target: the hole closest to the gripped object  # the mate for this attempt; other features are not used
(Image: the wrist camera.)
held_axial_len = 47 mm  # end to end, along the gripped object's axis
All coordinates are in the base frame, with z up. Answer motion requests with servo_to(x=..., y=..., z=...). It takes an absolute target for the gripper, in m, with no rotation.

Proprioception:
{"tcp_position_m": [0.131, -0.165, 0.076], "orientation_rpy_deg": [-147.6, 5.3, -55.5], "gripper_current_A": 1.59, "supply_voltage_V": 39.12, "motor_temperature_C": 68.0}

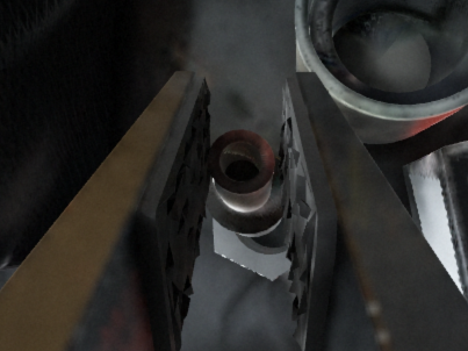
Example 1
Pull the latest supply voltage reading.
39.12 V
